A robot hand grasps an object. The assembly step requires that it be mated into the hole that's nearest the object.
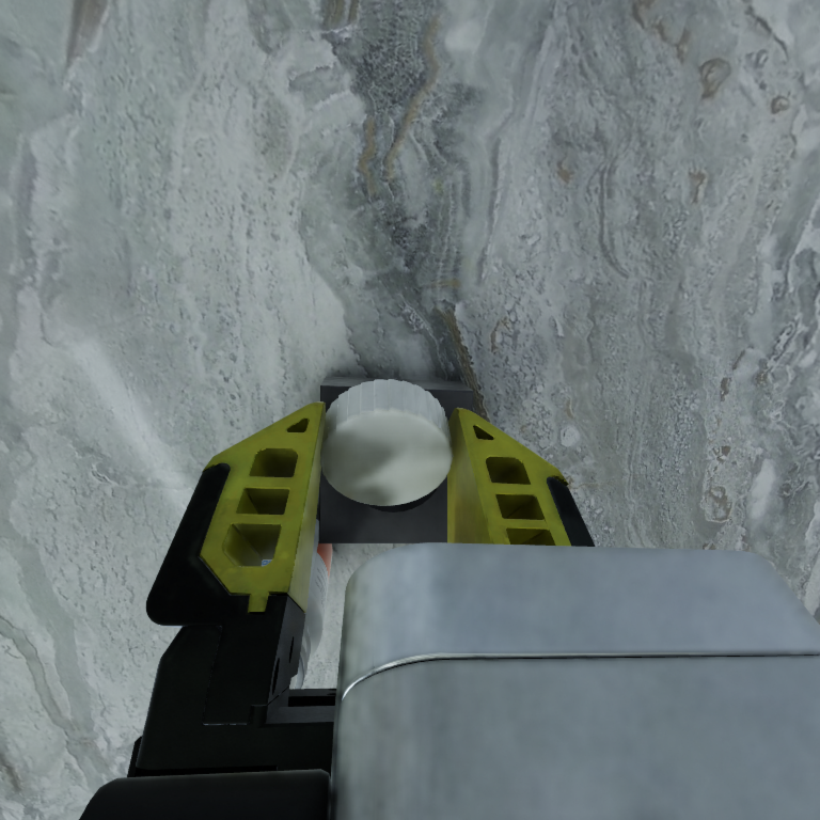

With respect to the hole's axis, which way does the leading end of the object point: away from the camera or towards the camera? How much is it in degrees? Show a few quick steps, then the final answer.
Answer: If it were straight, the object would be seen about 15° from end-on
It's seen about 40° from end-on
Its back end leans 40 - 15 = 25° away from the camera, so its leading end points towards the camera
Answer: 25 degrees towards

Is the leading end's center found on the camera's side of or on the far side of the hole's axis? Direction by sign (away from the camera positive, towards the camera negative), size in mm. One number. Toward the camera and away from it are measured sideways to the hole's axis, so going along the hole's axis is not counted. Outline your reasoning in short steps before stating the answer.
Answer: Leading end at (386, 430), hole at (395, 465)
Gap along the axis ≈ 32.8 mm
Pushed straight in, it lands at (382, 409)
Its miss has a component of 57.0 px towards the camera
Scale that way ≈ 2.34 px/mm
Offset = 57.0 / 2.34 = 24.4 mm
Answer: -24.4

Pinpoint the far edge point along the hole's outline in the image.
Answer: (404, 511)

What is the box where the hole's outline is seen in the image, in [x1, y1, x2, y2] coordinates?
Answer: [344, 416, 444, 512]

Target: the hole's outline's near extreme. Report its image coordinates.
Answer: (385, 417)

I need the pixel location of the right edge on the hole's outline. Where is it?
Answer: (444, 455)

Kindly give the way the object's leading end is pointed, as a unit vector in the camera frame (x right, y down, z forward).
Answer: [-0.06, -0.60, 0.79]
